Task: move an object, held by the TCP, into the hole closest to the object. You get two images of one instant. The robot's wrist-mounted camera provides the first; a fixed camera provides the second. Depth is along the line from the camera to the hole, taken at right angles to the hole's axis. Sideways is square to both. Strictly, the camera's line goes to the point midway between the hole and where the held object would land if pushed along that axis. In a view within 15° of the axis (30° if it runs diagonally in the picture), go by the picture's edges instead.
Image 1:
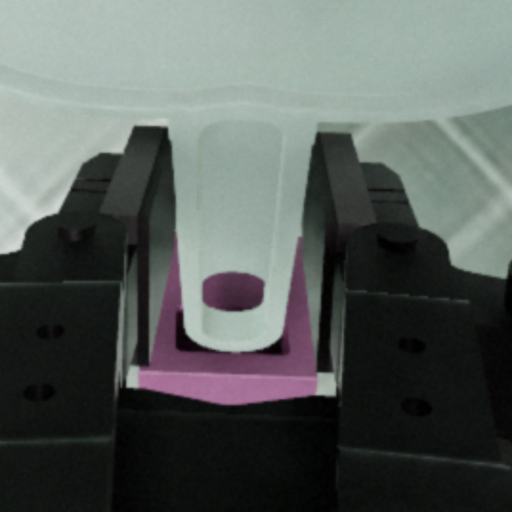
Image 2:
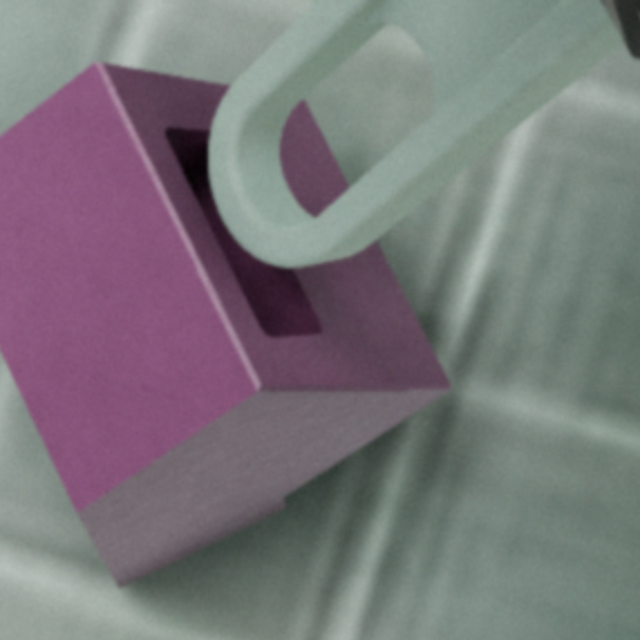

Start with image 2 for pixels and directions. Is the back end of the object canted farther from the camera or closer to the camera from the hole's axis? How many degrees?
closer, 11 degrees

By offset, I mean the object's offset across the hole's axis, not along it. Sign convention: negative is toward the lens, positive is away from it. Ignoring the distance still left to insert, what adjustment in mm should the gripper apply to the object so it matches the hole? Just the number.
3

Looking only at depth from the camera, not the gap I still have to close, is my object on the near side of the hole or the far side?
It's on the near side.

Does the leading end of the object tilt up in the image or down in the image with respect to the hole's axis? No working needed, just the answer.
down

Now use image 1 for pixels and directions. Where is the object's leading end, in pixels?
[230, 336]

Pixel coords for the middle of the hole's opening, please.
[231, 329]

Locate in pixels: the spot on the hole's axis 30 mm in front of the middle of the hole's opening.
[238, 233]

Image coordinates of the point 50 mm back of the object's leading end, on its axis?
[237, 207]

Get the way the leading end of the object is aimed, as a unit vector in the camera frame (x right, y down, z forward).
[-0.03, 0.65, 0.76]

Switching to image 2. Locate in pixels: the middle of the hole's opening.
[244, 231]

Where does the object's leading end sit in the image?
[241, 214]

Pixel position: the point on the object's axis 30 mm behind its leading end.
[437, 41]

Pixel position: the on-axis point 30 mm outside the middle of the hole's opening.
[473, 68]

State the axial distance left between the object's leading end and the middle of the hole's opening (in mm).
2 mm

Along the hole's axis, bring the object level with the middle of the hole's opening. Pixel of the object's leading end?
[223, 227]

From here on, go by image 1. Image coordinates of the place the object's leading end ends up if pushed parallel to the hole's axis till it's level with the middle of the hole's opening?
[230, 343]

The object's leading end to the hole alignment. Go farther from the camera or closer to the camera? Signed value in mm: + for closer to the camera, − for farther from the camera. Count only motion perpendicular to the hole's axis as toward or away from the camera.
-4

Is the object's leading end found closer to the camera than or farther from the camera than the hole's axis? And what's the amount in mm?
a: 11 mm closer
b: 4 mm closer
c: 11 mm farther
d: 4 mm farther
b
